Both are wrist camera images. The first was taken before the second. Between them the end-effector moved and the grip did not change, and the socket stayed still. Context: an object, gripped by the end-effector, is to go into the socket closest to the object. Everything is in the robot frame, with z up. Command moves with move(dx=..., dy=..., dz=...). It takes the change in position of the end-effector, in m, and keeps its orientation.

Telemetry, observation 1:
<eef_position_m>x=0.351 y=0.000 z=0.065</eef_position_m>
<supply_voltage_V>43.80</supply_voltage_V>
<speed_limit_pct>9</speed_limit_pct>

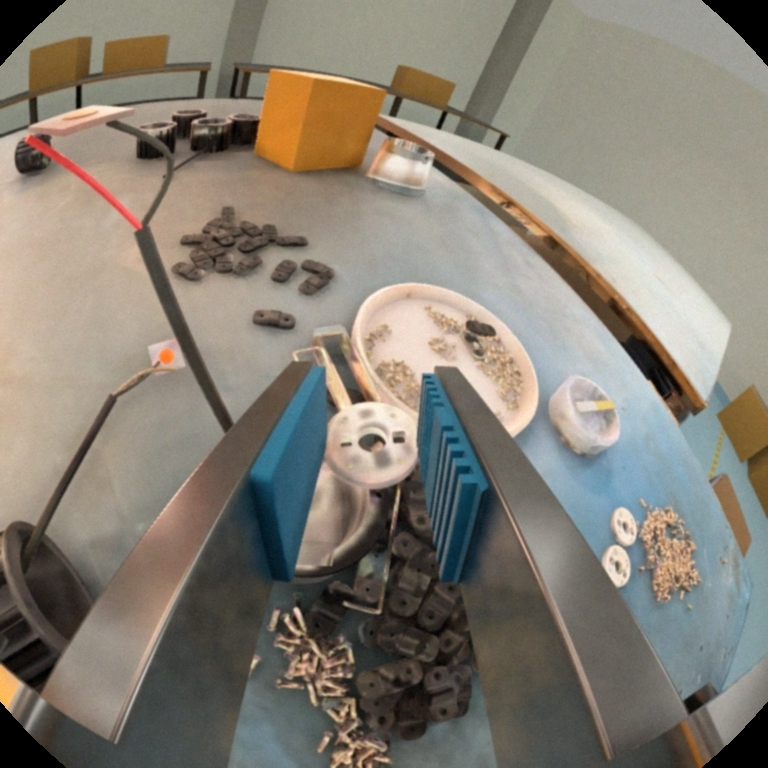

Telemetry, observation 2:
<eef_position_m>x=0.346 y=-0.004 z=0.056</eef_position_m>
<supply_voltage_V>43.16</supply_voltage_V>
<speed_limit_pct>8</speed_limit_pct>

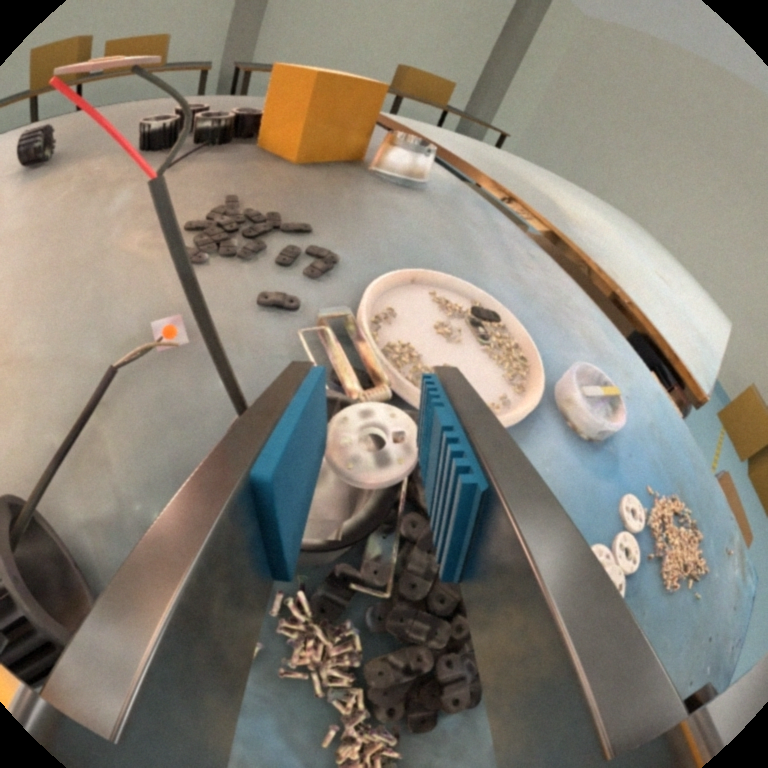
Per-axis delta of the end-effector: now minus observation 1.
x=-0.005 y=-0.004 z=-0.009

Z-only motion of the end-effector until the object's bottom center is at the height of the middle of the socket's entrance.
move(dx=0.000, dy=0.000, dz=-0.008)

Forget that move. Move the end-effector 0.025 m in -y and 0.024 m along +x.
move(dx=0.024, dy=-0.025, dz=0.000)
